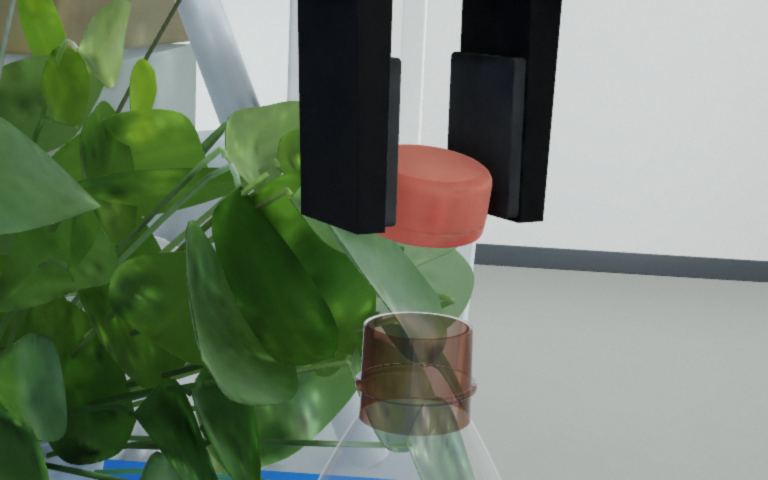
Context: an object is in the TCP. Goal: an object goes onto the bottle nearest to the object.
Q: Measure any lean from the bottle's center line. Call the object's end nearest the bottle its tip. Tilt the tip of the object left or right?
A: Right
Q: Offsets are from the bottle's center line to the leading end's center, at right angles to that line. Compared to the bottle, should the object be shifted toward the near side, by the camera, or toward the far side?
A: Toward the near side, 4.7 mm.
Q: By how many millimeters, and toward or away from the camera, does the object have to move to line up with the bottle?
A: 4.7 mm toward the camera.
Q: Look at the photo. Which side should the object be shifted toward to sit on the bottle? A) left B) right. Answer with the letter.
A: B
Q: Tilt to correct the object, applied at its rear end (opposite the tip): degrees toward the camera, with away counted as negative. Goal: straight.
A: -10°
